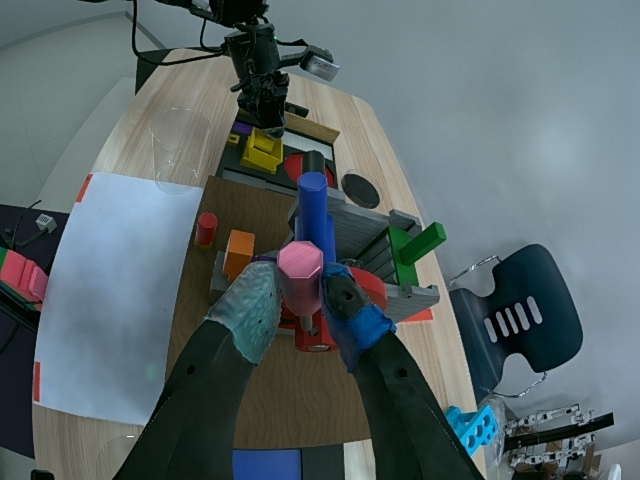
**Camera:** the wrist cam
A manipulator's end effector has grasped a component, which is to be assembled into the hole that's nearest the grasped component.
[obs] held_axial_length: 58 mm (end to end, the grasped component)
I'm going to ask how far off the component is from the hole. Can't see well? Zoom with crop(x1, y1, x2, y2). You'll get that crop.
crop(230, 280, 330, 380)
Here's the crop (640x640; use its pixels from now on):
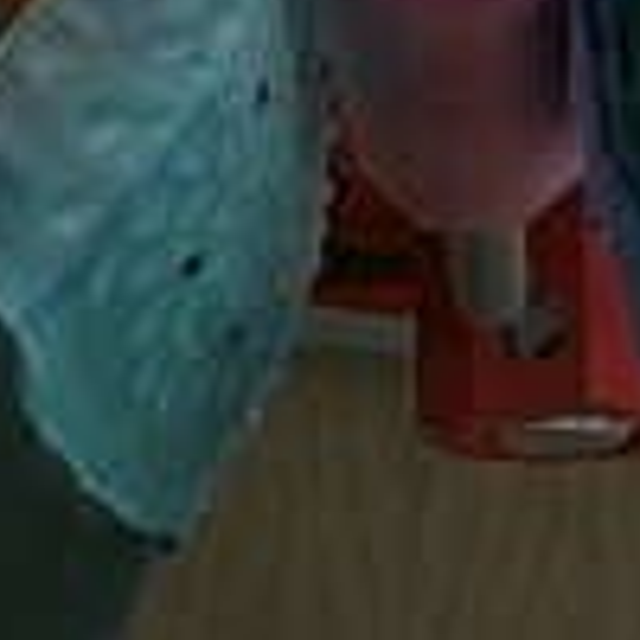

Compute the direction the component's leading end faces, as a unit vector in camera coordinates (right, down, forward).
[-0.01, 0.59, 0.81]

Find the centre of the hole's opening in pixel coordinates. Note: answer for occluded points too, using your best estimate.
[528, 324]

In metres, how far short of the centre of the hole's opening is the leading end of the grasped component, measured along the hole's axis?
0.012 m

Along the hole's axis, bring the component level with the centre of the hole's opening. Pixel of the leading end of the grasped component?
[531, 343]

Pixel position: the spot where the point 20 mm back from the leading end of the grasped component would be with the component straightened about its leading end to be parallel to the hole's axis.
[409, 214]

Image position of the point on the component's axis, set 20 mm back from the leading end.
[480, 199]

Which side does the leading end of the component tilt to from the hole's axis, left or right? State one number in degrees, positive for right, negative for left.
-12

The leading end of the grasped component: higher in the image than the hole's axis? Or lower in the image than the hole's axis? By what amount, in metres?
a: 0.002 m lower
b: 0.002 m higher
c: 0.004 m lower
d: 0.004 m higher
a

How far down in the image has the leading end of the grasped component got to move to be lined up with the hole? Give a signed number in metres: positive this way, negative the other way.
-0.002

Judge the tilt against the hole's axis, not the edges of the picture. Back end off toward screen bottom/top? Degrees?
Toward screen top, 2°

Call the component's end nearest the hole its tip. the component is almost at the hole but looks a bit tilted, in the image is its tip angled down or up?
its tip is angled down.

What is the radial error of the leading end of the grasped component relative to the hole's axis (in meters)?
0.002
